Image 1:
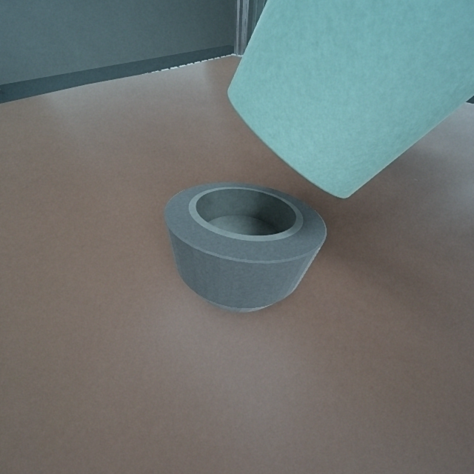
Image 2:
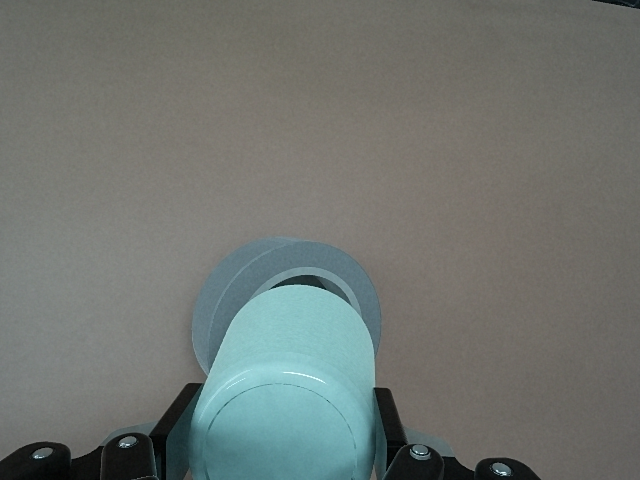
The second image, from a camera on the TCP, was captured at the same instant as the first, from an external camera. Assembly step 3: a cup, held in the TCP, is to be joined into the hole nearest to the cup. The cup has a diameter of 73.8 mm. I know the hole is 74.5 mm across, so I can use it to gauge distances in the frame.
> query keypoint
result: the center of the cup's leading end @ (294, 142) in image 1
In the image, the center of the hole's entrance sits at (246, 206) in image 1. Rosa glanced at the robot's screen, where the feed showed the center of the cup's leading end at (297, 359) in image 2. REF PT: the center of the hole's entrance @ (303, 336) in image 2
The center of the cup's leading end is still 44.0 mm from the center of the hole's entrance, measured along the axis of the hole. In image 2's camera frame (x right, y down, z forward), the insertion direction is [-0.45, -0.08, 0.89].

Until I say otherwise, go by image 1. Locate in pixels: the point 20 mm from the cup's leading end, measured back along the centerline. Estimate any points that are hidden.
(332, 92)
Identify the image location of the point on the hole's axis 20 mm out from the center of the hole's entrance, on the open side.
(250, 179)
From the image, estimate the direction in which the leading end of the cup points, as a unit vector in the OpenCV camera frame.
[-0.48, 0.51, 0.71]
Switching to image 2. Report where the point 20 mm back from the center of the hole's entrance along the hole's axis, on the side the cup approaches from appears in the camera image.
(318, 346)
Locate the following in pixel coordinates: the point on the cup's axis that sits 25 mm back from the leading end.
(293, 381)
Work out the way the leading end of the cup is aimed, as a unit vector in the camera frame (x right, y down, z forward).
[0.02, -0.09, 1.00]
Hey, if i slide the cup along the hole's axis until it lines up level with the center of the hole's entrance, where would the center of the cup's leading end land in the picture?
(266, 335)
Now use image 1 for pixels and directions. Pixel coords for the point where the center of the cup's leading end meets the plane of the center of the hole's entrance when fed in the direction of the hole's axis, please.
(272, 218)
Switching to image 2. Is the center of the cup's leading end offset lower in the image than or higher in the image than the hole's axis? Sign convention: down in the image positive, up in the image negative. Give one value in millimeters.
-4.1
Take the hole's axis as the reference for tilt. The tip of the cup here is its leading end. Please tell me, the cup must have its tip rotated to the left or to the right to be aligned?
To the left.
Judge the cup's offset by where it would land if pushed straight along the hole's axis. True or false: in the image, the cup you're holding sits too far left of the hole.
True
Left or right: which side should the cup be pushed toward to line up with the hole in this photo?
right
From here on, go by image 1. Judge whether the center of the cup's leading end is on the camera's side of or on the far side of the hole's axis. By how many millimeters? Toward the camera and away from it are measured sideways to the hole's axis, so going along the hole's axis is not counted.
12.1 mm to the camera's side
